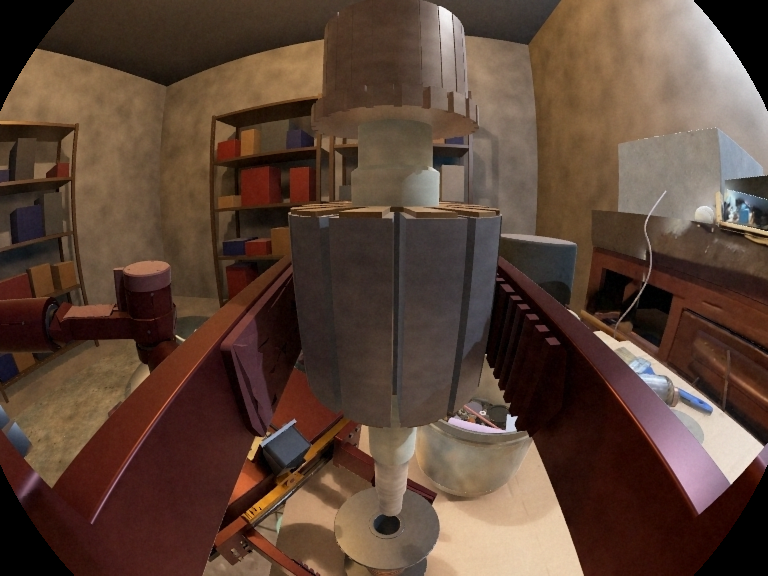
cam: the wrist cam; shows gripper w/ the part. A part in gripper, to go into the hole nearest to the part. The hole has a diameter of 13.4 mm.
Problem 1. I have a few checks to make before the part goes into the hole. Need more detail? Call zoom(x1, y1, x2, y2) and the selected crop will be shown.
zoom(330, 436, 470, 576)
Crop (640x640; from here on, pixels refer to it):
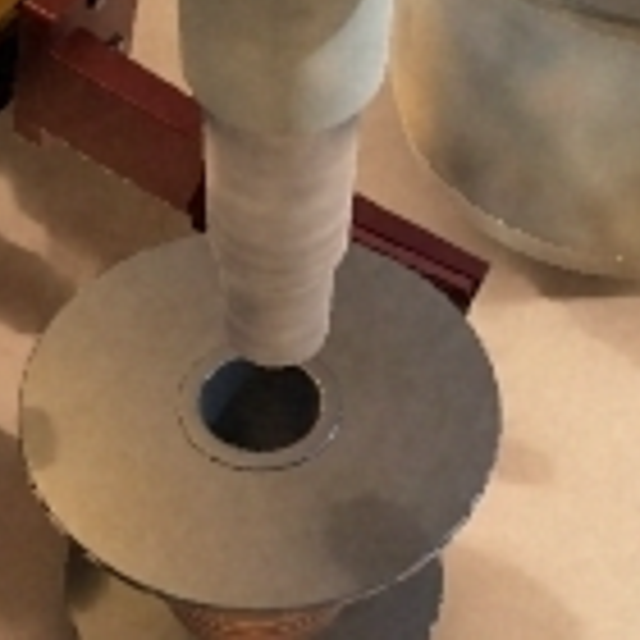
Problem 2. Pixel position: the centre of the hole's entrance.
(260, 402)
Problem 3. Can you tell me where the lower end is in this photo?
(276, 328)
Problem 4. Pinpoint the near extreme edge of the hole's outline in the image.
(258, 451)
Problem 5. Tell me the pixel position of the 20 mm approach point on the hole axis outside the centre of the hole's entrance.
(262, 319)
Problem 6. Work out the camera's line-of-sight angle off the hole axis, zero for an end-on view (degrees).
28°
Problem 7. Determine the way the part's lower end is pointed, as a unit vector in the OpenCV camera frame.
[0.00, 0.94, 0.33]
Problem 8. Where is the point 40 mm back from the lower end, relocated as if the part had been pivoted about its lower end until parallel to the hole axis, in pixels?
(285, 70)
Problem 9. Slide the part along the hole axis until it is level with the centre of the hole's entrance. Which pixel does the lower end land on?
(270, 451)
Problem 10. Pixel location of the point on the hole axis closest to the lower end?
(263, 273)
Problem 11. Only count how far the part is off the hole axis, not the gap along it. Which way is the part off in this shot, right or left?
It's off to the right.
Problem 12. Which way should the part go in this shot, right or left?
It should go left.
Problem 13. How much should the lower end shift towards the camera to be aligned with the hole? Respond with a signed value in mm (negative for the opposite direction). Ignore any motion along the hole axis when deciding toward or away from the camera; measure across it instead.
-7
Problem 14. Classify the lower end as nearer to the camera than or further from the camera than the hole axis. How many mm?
Nearer, 7 mm
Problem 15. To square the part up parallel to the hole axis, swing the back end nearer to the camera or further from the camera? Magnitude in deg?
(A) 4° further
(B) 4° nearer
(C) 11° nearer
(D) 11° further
A
